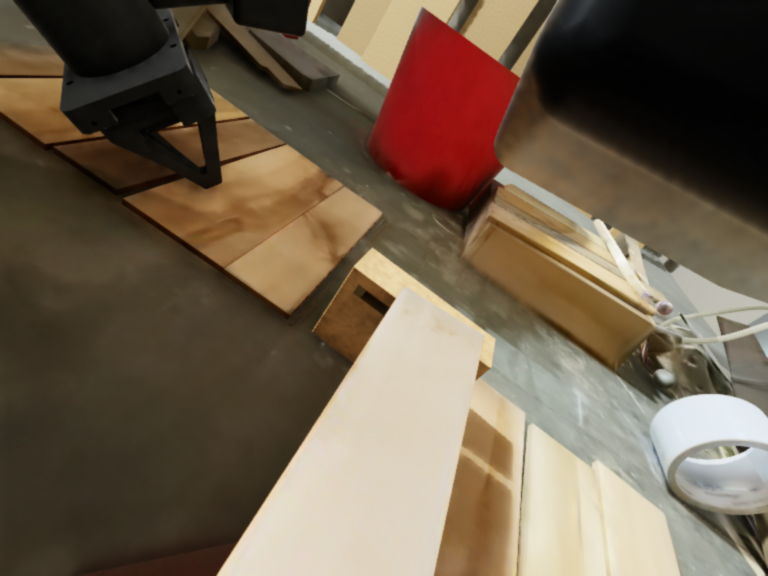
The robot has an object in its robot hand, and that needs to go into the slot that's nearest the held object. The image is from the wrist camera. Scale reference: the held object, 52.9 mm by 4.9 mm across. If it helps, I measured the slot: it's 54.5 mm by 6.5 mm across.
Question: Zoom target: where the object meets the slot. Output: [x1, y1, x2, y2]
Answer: [290, 130, 710, 550]
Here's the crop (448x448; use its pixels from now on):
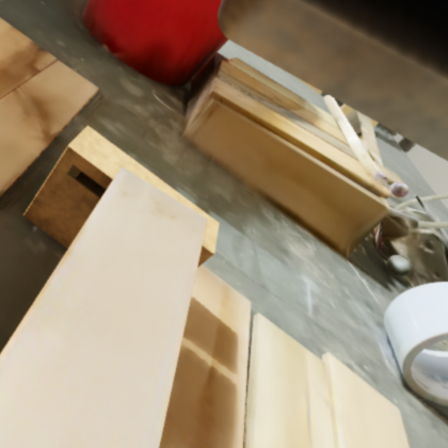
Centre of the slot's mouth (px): [116, 203]
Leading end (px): [162, 195]
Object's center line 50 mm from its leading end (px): [139, 252]
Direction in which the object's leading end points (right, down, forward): [0.33, -0.43, 0.84]
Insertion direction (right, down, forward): [0.33, -0.44, 0.83]
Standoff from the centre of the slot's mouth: 1.7 mm
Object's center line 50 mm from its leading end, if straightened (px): [138, 253]
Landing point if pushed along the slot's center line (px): [162, 193]
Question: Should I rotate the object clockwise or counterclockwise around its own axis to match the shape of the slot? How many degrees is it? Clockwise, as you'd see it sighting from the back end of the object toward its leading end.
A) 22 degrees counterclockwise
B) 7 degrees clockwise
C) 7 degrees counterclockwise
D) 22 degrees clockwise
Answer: B
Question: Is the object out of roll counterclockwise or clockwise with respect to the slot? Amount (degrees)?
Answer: Counterclockwise, 7 degrees
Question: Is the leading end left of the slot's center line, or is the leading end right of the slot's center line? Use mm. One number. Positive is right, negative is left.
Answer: +20.4
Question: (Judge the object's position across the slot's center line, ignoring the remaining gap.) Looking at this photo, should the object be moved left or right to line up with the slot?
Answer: It should be moved left.
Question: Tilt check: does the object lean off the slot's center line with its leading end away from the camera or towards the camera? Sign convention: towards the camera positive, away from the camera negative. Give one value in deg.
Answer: -1
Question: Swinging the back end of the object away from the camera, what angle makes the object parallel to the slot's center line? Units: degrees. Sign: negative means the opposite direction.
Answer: +1
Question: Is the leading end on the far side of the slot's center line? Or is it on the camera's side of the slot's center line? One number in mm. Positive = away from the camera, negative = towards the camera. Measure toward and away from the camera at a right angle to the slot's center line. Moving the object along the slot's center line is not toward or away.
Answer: -19.6
